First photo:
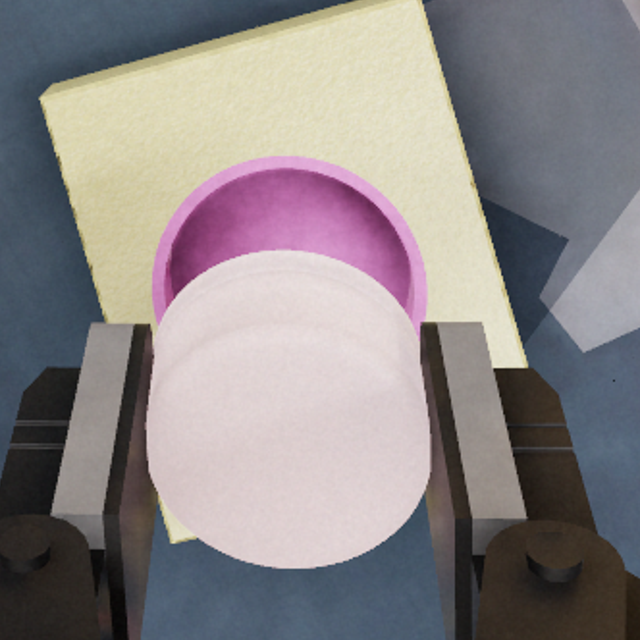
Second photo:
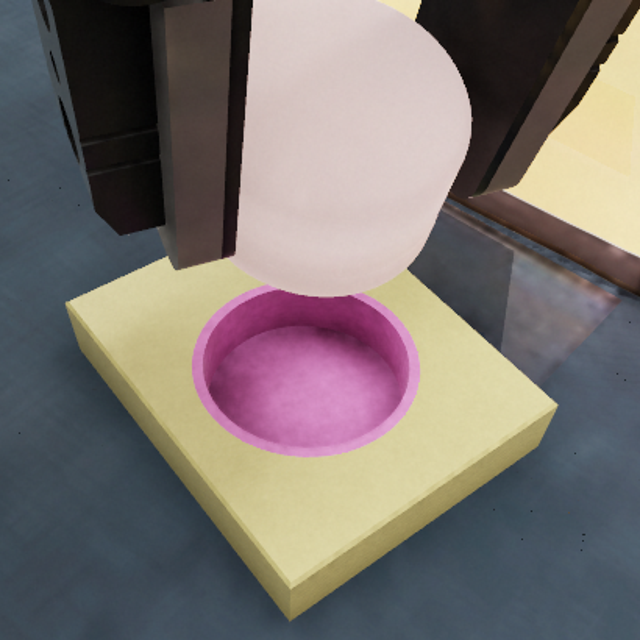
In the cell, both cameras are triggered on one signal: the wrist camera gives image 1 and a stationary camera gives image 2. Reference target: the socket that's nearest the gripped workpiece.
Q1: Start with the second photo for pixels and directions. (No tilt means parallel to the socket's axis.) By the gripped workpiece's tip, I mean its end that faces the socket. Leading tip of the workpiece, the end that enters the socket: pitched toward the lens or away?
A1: Away
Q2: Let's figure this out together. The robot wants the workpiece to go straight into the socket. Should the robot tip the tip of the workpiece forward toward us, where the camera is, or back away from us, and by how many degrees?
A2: Forward toward us, 14.2 degrees.
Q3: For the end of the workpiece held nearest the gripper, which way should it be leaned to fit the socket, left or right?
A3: left
